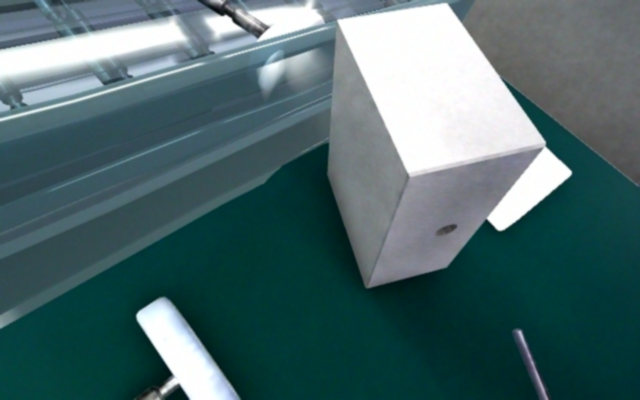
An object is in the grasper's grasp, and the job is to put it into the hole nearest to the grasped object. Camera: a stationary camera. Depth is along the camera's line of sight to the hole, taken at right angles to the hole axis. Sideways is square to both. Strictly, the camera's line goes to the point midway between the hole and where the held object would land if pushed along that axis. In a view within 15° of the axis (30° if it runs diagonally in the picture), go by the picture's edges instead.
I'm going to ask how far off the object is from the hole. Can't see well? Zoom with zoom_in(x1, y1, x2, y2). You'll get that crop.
zoom_in(370, 140, 630, 400)
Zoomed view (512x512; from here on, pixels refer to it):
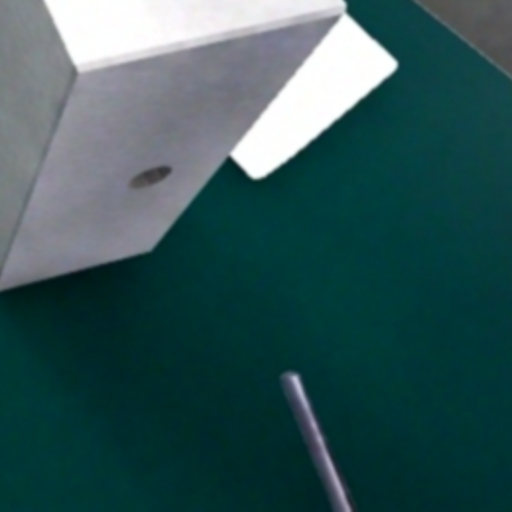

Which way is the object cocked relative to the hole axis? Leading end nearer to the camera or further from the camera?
nearer

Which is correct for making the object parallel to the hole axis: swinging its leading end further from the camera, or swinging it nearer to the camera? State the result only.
further

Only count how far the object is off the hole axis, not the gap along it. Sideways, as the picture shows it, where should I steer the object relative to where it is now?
Further left

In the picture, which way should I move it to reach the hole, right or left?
left

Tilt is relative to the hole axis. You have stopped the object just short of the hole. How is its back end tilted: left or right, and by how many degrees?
Left, 4°

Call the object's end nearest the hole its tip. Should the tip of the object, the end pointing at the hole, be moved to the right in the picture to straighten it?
No
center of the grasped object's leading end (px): (287, 372)
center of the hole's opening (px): (149, 177)
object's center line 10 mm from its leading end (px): (325, 462)
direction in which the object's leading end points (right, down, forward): [-0.27, -0.91, 0.30]
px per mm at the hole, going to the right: 7.5
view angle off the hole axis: 71 degrees
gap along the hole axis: 28.6 mm
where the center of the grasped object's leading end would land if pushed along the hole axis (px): (180, 162)
